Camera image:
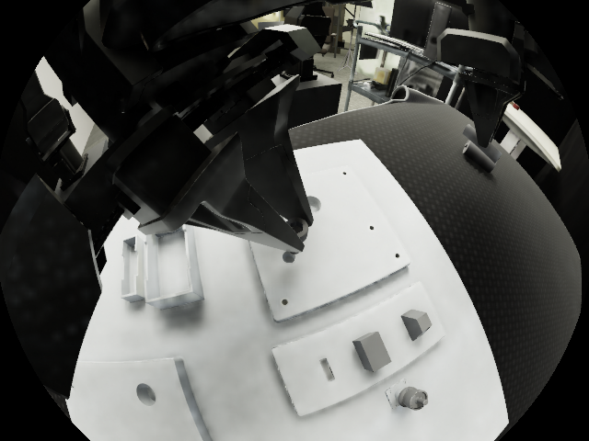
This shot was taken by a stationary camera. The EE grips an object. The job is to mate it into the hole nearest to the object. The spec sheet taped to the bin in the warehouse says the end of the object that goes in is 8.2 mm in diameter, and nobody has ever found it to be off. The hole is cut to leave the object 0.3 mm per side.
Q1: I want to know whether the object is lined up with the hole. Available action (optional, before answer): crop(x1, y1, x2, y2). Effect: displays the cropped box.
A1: crop(240, 220, 340, 320)
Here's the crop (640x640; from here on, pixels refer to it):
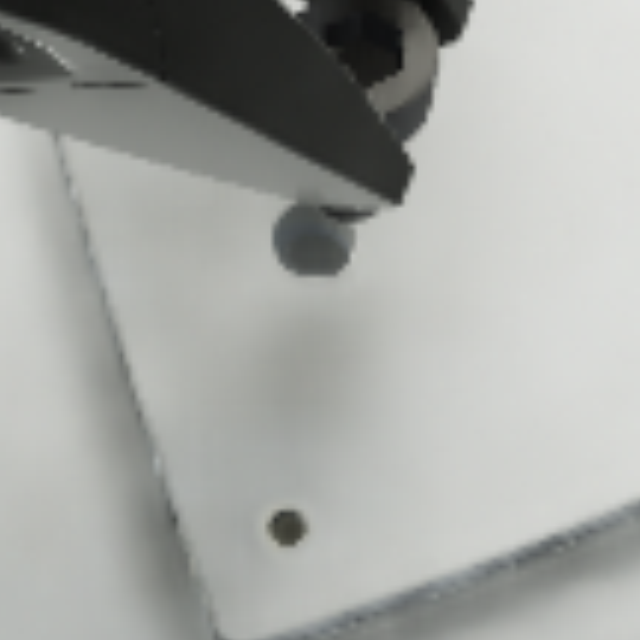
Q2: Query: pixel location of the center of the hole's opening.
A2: (314, 238)
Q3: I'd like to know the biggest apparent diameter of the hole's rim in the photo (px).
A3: 83 px
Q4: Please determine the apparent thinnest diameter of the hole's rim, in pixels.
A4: 75 px
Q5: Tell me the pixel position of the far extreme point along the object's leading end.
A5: (353, 149)
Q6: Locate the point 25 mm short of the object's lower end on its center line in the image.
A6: (361, 66)
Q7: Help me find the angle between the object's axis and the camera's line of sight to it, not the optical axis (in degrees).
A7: 24°
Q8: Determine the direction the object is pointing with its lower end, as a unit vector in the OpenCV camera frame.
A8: [-0.03, 0.53, 0.85]
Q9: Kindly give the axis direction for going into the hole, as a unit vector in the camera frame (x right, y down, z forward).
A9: [-0.02, 0.54, 0.84]
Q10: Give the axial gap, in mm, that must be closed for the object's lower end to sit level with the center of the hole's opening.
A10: 11.0 mm
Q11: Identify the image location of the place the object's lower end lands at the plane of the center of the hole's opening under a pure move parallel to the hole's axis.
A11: (349, 228)
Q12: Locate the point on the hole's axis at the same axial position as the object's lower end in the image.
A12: (314, 197)
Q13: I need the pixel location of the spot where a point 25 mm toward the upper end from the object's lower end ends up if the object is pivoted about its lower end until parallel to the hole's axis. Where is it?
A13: (360, 61)
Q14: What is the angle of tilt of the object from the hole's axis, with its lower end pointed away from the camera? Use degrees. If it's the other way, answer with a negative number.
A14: 1
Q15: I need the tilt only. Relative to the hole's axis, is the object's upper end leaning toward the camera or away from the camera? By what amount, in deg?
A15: Toward, 1°
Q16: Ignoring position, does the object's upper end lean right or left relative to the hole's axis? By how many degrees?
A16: 0°
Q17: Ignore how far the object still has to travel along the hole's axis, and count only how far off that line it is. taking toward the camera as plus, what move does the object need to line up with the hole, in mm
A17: +1.4 mm
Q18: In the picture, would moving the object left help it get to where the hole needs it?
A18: Yes
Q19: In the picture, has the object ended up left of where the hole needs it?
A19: No
